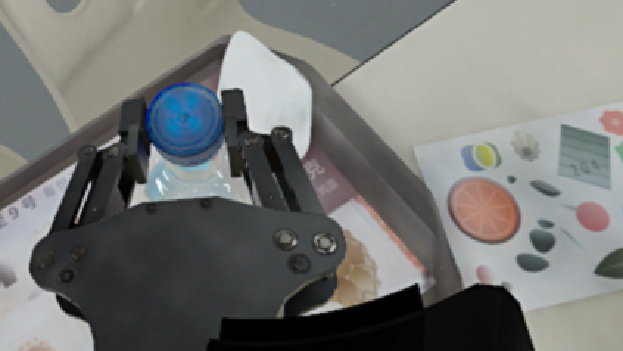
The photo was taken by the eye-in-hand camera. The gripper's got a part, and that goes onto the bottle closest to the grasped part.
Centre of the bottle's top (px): (192, 146)
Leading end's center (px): (188, 131)
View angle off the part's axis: 19.4 degrees
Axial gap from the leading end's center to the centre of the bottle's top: 9.5 mm
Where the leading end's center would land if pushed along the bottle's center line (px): (189, 139)
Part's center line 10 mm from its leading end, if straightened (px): (188, 122)
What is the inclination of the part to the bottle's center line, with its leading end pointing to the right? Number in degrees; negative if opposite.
4.9
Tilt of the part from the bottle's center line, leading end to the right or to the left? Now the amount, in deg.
4.9 degrees right
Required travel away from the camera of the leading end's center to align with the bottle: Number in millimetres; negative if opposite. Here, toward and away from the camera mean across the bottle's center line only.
-3.7
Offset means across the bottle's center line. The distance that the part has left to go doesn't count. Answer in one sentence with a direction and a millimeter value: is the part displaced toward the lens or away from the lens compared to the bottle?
It is displaced 3.7 mm away from the lens.
